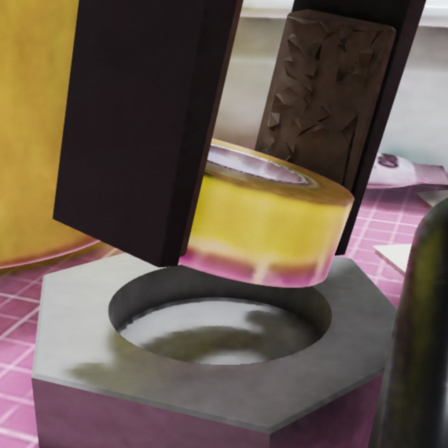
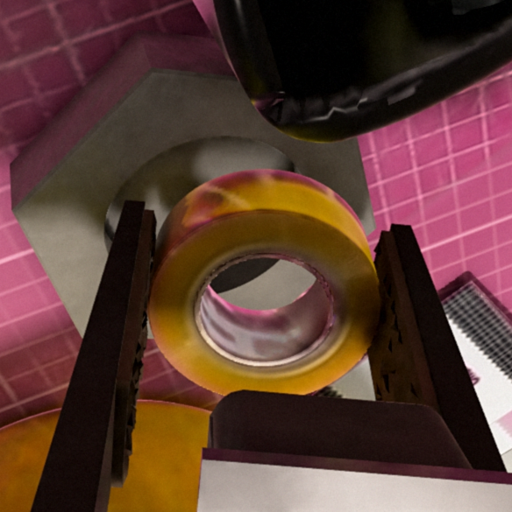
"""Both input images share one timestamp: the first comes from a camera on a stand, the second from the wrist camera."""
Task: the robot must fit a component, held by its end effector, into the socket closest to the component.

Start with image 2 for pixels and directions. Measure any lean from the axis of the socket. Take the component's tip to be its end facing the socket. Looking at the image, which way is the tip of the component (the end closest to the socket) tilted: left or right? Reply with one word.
right
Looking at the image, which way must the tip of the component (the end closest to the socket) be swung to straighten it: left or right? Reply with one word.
left
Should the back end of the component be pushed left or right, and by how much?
Right, 11°
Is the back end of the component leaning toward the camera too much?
Yes
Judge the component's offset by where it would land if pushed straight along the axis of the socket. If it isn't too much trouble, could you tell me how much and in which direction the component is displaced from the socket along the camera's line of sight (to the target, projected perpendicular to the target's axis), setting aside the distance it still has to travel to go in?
1 mm toward the camera
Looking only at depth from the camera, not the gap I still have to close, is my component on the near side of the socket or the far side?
It's on the near side.
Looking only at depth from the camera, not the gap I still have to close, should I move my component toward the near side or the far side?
Toward the far side.
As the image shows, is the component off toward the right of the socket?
Yes
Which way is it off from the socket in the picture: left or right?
Right
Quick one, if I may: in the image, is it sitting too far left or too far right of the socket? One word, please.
right
